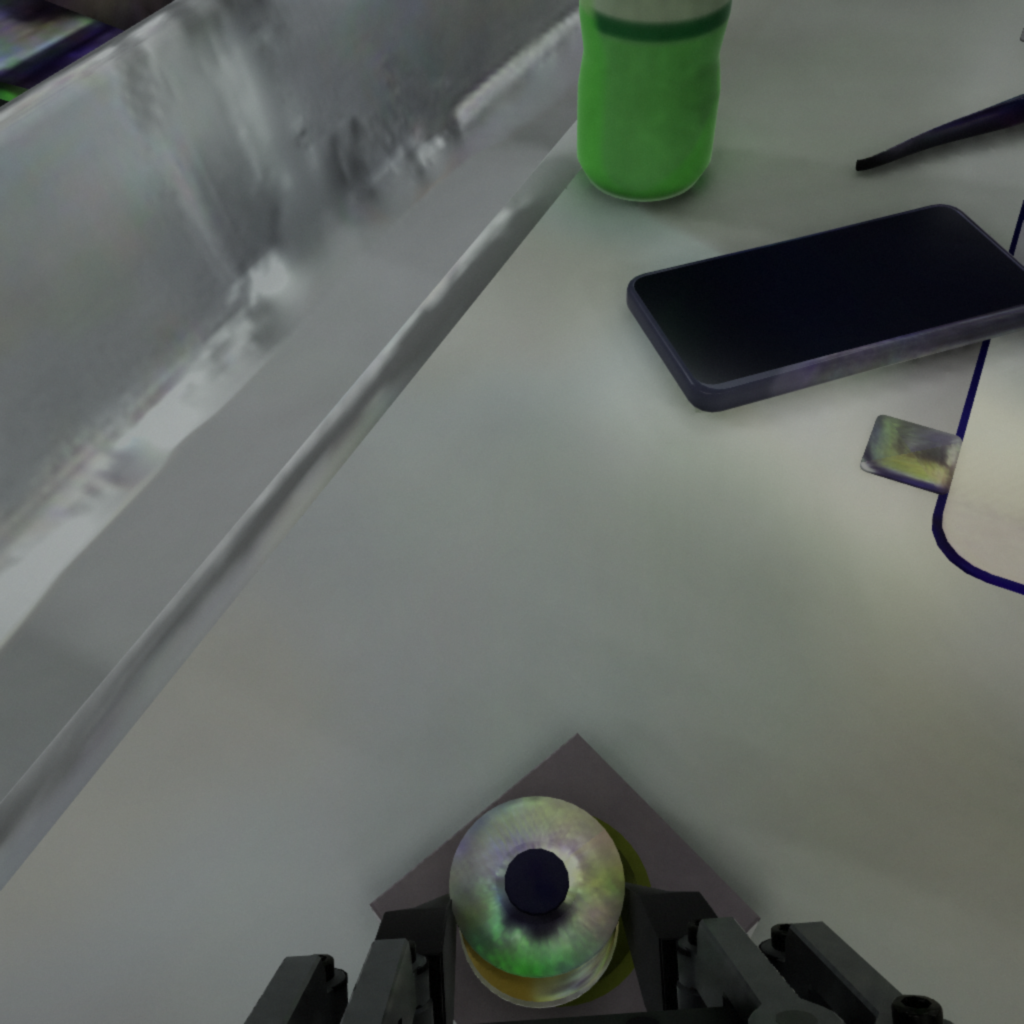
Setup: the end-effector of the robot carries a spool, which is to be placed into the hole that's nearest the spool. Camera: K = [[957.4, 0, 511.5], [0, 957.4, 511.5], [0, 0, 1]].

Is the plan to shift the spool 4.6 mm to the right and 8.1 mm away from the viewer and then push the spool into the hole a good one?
Yes. It's already straight, so go ahead.
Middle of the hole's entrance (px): (556, 901)
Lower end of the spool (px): (538, 920)
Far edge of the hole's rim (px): (553, 819)
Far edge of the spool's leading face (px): (536, 841)
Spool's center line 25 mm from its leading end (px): (536, 885)
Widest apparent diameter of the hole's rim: 172 px
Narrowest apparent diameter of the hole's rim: 166 px
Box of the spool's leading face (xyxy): [459, 842, 618, 1007]
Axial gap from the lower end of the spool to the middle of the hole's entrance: 11.8 mm
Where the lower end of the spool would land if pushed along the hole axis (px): (539, 935)
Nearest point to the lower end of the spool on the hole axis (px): (556, 885)
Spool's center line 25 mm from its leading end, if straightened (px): (536, 885)
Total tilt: 0 deg
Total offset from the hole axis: 9.3 mm
